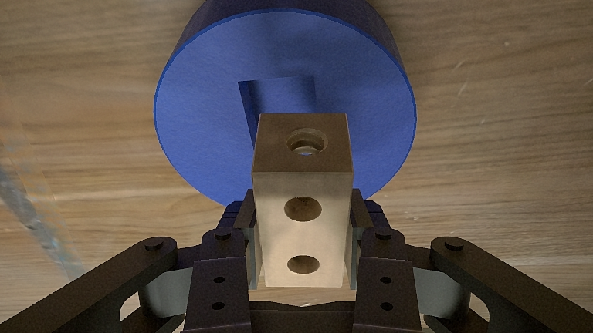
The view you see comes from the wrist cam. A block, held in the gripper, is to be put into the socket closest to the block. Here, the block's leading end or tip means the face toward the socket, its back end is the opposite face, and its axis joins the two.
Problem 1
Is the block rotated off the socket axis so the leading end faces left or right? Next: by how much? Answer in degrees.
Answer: 0.0°
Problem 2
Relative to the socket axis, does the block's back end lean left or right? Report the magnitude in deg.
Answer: 0.0°
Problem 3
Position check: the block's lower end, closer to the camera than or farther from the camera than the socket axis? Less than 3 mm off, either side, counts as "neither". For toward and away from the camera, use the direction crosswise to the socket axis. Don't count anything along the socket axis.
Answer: Closer
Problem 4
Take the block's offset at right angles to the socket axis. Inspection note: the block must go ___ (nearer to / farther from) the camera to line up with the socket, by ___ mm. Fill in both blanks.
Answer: Farther from, 10 mm
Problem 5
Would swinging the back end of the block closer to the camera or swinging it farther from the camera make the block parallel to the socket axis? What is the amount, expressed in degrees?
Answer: Farther, 0.1°
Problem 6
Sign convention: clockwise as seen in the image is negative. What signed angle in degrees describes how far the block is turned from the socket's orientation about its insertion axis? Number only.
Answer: -5.2
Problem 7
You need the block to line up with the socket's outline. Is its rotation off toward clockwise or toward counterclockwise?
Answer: It's off toward clockwise.
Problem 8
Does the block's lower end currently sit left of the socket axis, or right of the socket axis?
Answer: Right
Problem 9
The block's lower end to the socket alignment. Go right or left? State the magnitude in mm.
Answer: Left, 9 mm
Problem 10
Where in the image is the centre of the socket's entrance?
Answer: (285, 137)
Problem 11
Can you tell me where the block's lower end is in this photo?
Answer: (303, 176)
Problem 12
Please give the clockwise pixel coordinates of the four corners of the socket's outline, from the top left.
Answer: (237, 81), (313, 74), (323, 182), (262, 186)
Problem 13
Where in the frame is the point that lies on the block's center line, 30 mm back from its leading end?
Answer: (303, 239)
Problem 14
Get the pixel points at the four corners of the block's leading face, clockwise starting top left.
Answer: (259, 112), (346, 111), (337, 226), (270, 226)
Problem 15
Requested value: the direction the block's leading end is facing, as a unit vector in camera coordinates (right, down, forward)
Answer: [0.02, -0.68, 0.74]
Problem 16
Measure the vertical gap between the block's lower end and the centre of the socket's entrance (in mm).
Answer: 37 mm
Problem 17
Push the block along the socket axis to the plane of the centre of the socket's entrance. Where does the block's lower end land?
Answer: (304, 120)
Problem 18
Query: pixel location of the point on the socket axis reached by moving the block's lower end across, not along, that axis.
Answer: (281, 194)
